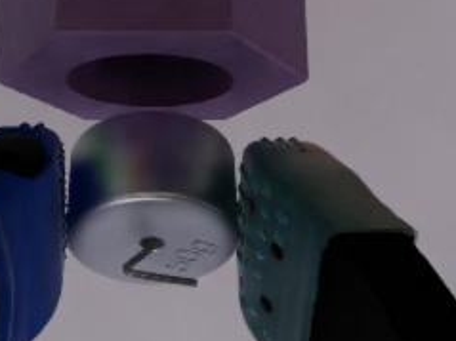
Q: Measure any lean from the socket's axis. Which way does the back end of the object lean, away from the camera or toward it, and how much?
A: Toward the camera, 20.9 degrees.
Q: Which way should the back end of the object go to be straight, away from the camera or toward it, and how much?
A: Away from the camera, 20.9 degrees.
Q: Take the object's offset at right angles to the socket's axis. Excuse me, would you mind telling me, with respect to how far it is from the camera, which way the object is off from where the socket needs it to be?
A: Too far from the camera
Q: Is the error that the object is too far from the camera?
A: Yes
